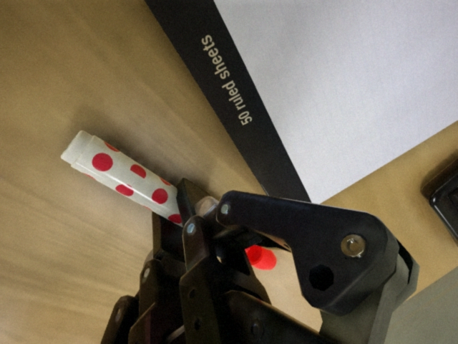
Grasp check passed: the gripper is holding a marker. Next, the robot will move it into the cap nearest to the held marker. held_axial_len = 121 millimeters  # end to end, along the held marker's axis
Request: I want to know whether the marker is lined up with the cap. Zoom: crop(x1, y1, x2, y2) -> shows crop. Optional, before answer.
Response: crop(220, 200, 320, 300)
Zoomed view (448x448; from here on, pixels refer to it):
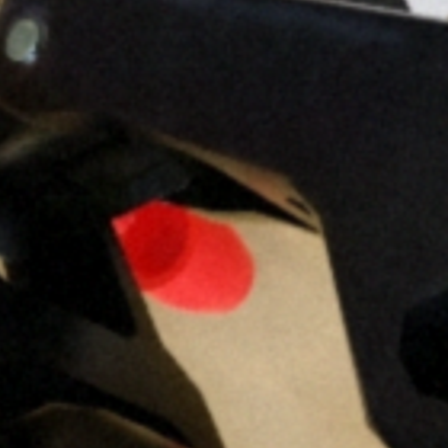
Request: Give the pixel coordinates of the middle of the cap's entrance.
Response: [156, 236]
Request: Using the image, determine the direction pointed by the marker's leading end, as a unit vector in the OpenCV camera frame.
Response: [0.67, 0.53, 0.51]
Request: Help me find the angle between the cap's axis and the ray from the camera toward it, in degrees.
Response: 44.8°
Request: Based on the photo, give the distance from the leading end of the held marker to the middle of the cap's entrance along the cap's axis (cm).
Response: 1.19 cm
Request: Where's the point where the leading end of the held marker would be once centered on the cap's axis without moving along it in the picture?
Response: [108, 208]
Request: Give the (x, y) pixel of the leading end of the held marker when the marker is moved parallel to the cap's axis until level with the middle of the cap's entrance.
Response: [170, 244]
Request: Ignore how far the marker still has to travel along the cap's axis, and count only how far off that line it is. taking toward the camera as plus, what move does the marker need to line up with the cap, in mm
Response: -3.6 mm
